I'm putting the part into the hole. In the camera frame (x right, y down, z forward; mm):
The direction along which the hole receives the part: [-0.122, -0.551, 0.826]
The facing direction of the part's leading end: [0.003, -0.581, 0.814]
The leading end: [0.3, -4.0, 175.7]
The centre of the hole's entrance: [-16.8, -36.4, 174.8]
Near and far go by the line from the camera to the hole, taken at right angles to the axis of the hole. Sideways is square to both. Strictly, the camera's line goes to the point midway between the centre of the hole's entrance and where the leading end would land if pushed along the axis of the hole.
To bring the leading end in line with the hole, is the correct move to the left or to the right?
left
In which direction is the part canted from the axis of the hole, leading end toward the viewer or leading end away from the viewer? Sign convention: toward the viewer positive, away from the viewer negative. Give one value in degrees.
+1
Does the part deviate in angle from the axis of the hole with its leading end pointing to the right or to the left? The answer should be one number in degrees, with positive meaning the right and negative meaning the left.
+7
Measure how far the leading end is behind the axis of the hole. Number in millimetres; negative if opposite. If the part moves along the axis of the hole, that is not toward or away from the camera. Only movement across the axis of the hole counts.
+29
